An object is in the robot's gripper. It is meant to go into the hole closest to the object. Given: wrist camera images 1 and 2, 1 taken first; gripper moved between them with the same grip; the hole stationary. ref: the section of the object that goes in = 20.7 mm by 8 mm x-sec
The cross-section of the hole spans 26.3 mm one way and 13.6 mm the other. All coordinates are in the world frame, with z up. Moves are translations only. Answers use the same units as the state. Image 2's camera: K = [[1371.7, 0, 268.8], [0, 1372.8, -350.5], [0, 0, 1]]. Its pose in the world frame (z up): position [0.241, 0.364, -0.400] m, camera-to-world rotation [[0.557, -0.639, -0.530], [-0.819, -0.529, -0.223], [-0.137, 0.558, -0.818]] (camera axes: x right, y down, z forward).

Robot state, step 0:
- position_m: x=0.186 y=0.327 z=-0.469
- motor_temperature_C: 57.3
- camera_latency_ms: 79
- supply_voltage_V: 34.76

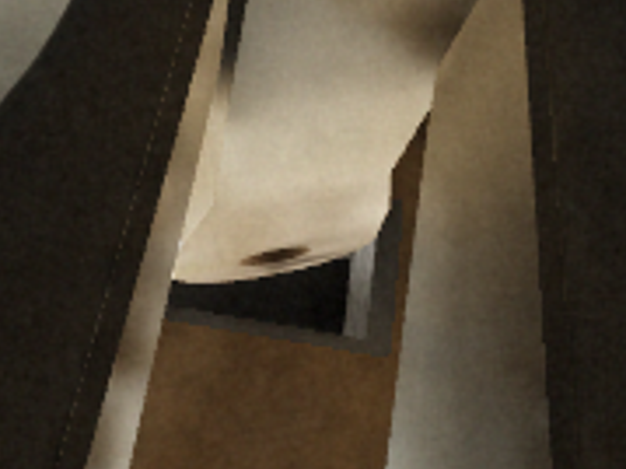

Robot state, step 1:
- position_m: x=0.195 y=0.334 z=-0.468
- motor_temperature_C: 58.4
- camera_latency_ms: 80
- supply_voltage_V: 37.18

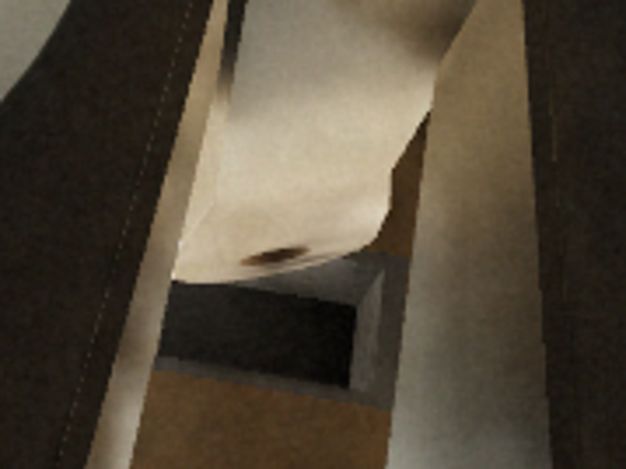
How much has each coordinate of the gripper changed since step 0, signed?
x=0.009 y=0.007 z=0.001
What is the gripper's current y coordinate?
0.334 m
